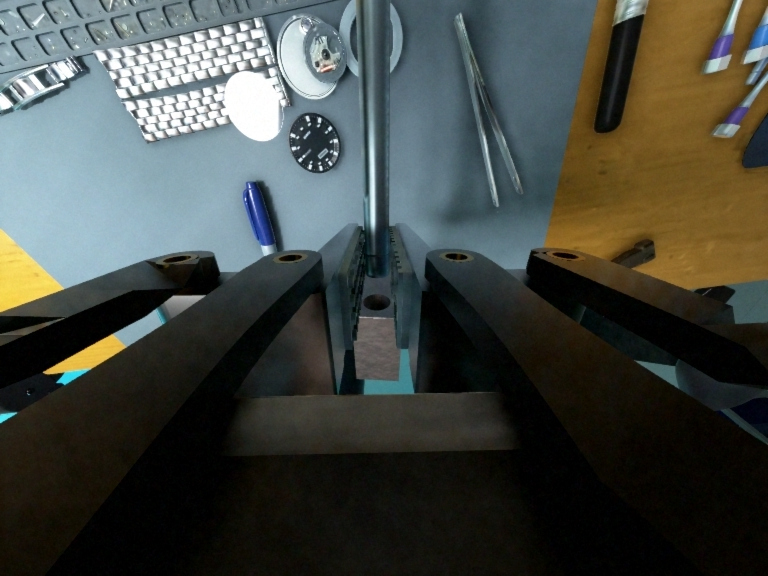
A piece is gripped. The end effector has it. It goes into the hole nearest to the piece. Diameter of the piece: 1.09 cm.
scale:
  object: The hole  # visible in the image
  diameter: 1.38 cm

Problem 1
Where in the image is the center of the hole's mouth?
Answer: (376, 302)
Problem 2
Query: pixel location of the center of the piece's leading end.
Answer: (377, 274)
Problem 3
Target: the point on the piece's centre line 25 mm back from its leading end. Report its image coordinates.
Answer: (376, 219)
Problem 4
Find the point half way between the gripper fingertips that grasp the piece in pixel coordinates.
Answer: (377, 250)
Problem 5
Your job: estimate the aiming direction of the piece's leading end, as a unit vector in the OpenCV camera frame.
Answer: [0.00, 0.91, 0.41]
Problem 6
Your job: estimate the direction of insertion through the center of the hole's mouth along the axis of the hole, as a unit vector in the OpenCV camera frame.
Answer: [-0.01, 0.83, 0.55]
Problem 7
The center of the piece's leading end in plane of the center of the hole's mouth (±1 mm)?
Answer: no
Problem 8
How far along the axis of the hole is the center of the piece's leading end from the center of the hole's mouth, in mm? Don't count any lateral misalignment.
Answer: 16.3 mm
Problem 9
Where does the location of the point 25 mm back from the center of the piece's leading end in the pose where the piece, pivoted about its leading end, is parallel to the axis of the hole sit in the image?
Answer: (377, 221)
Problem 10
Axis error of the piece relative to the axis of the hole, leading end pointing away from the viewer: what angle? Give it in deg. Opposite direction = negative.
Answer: -9
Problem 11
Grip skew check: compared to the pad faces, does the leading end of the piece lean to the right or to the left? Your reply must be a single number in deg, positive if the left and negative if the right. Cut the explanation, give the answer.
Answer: 0
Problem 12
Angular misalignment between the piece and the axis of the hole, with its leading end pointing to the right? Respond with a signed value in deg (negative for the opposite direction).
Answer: 0
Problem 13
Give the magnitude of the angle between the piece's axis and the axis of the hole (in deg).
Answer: 9
